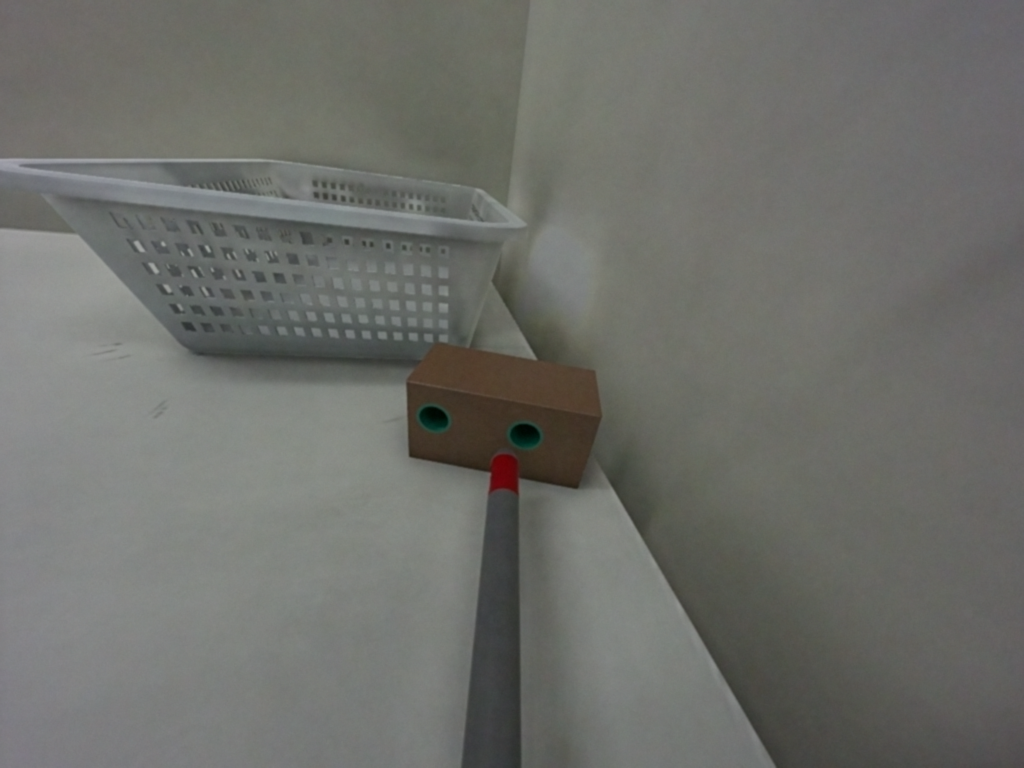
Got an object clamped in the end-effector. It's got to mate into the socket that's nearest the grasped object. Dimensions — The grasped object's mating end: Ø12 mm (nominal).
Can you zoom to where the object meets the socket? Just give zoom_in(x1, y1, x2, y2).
zoom_in(460, 400, 600, 540)
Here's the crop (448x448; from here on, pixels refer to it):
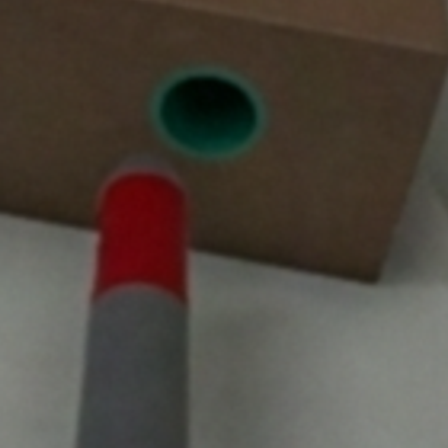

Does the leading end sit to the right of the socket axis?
No

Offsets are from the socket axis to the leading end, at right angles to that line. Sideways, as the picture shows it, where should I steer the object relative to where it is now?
Further right

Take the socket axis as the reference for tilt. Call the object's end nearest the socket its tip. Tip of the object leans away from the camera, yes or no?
Yes

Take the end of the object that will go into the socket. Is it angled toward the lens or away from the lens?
Away from the lens

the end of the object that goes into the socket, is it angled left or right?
left
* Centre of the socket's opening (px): (207, 114)
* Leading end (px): (144, 174)
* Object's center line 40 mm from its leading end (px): (134, 416)
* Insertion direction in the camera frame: [0.13, -0.51, 0.85]
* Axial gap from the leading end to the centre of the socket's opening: 14.3 mm
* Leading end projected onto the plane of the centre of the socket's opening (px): (159, 108)
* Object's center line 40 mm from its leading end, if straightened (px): (89, 428)
